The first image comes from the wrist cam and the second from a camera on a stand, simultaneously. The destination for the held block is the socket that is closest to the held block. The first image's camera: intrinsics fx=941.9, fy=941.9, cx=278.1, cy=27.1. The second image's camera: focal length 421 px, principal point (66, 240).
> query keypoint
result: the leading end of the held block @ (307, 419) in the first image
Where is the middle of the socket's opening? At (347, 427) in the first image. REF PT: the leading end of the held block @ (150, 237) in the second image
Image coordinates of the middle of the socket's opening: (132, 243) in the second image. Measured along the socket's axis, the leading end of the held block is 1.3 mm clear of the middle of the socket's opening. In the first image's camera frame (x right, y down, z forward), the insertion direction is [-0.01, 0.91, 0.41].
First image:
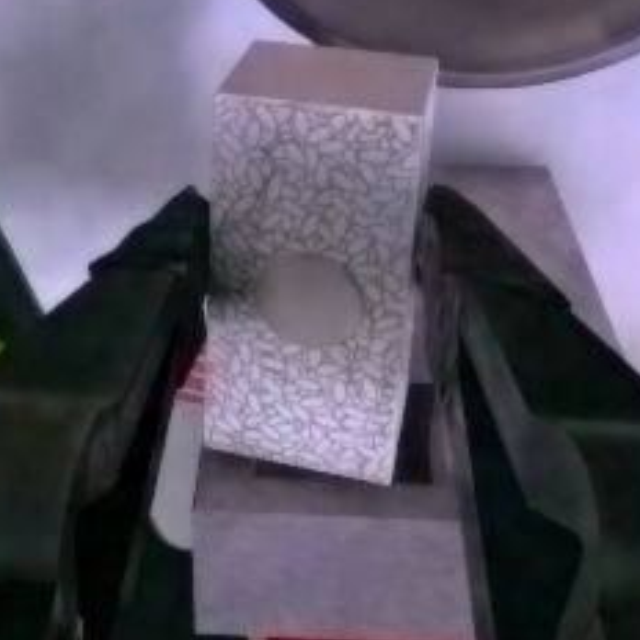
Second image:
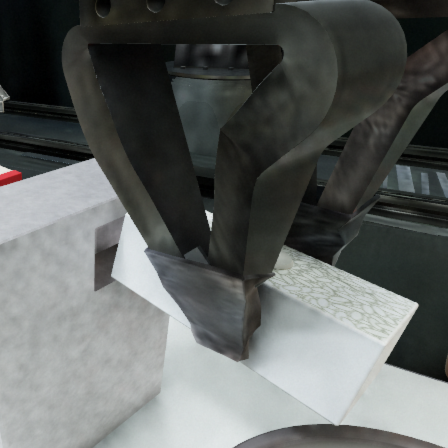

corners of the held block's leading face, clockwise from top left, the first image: (237, 362), (406, 394), (390, 487), (201, 447)
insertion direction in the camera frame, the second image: [-0.64, -0.37, 0.68]
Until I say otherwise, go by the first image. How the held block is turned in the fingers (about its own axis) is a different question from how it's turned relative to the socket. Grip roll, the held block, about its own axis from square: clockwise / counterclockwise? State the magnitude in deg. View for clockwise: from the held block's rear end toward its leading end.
clockwise, 11.1°
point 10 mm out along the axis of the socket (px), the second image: (156, 254)
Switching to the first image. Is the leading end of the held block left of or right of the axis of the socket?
left
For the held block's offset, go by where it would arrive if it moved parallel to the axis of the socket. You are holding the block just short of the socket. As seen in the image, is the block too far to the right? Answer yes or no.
No
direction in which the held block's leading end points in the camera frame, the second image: [-0.64, -0.41, 0.65]
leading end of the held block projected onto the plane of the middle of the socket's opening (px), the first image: (307, 425)
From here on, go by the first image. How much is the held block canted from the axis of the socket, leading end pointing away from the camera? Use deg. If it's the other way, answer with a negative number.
-2.8
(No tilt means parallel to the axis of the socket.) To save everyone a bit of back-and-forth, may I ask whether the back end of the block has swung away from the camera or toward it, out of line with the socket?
Away
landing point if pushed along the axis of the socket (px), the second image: (147, 236)
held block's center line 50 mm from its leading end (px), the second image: (295, 313)
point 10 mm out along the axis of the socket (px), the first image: (350, 386)
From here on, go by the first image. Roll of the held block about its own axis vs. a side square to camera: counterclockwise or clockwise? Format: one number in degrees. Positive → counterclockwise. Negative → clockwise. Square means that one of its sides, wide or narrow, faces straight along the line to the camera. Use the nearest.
-10.9
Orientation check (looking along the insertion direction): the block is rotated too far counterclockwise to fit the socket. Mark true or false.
False
